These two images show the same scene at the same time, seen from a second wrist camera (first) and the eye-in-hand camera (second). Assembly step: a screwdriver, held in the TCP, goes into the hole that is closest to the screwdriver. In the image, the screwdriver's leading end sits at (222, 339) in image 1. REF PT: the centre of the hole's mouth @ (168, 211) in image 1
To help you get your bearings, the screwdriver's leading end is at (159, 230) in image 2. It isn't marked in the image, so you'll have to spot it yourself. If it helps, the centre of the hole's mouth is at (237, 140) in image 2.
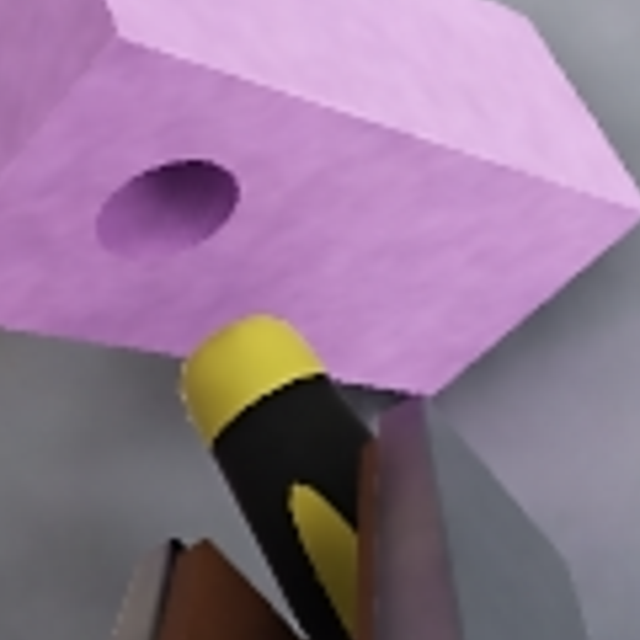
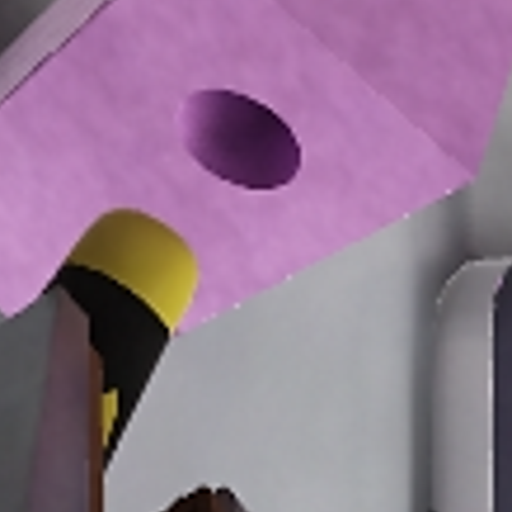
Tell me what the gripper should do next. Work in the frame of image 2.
Tilt the screwdriver's rear end 3 degrees right and 14 degrees to the near side, pivoting on its leading end. Move the screwdriver 2.9 mm right and 2.2 mm to the near side. Then slide it straight in.
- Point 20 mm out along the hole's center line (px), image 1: (232, 371)
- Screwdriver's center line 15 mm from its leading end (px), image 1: (302, 465)
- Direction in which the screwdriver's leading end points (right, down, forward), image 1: [-0.49, -0.77, 0.40]
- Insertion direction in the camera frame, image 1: [-0.31, -0.77, 0.56]
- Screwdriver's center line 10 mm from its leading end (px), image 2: (110, 309)
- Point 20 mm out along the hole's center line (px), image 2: (166, 275)
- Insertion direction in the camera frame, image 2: [0.41, -0.57, 0.71]
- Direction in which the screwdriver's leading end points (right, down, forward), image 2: [0.50, -0.69, 0.52]
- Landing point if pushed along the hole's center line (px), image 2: (209, 138)
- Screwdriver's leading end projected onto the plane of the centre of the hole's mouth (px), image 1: (177, 229)

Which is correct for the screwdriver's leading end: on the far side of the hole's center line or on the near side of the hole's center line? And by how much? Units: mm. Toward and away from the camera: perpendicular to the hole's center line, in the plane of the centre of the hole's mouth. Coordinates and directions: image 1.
Far side, 3.6 mm

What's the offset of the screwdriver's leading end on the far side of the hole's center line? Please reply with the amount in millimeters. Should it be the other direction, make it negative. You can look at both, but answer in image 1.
+3.6
